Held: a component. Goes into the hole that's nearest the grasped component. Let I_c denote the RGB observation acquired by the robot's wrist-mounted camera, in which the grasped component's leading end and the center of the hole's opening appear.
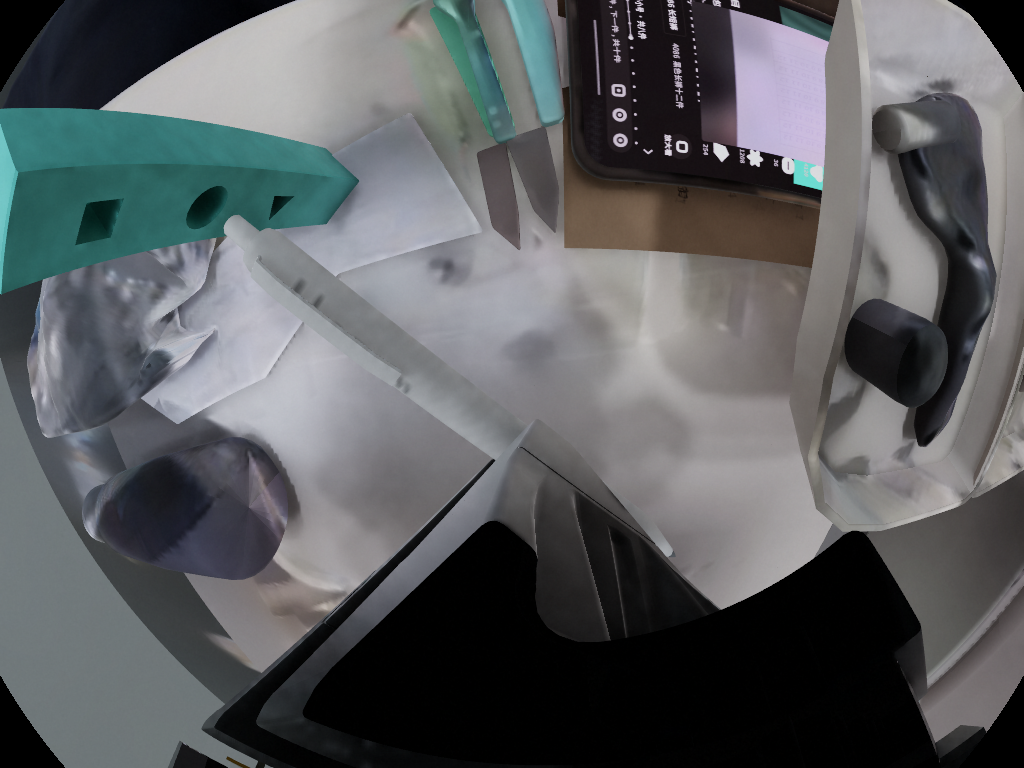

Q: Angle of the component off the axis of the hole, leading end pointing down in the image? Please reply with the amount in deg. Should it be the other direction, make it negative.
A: 6
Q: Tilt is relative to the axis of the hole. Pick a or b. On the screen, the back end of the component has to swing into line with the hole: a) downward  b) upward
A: a
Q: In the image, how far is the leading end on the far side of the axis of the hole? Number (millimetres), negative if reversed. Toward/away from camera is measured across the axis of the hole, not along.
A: -0.7
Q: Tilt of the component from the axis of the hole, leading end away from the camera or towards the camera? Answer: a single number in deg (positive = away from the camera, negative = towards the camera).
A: -1
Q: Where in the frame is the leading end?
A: [230, 223]
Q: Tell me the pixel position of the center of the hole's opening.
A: [207, 207]
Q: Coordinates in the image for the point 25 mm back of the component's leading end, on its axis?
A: [311, 289]
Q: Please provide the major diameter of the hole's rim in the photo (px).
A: 53
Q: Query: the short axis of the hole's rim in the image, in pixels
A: 27
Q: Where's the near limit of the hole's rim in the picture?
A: [197, 197]
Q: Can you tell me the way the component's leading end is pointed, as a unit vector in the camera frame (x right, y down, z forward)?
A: [-0.76, -0.59, -0.28]
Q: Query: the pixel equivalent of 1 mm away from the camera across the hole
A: 2.3
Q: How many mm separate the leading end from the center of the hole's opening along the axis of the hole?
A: 8.1 mm
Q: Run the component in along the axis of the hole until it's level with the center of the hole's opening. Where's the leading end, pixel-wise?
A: [210, 201]
